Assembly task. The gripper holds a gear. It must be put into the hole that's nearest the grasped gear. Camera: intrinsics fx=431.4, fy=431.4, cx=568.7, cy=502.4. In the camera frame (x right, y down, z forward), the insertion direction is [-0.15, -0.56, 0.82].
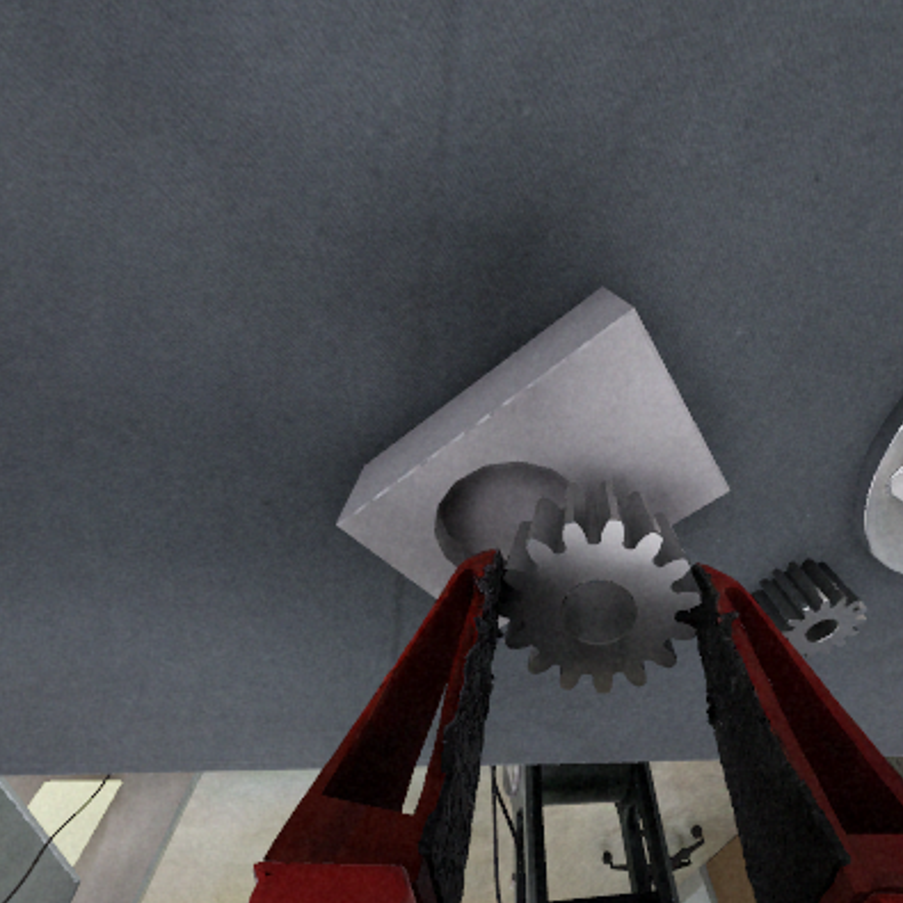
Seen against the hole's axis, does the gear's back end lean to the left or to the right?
left
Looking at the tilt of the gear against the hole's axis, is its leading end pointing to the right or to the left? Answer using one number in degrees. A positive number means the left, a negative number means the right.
-8
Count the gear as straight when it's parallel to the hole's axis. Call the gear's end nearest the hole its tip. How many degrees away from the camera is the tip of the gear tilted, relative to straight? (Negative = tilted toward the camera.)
16°
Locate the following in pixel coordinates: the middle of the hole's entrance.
(513, 528)
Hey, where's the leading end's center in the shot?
(594, 557)
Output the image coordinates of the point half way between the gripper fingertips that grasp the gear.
(594, 580)
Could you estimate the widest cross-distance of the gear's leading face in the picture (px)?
163 px
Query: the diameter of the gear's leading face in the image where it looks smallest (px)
146 px
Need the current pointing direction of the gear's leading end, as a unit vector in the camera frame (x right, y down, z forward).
[0.02, -0.34, 0.94]
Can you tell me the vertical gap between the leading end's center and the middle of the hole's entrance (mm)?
17.8 mm
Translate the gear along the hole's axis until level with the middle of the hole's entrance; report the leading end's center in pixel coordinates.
(581, 517)
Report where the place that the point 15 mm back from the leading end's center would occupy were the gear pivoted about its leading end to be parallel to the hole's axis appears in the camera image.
(607, 600)
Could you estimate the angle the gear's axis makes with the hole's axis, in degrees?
17 degrees
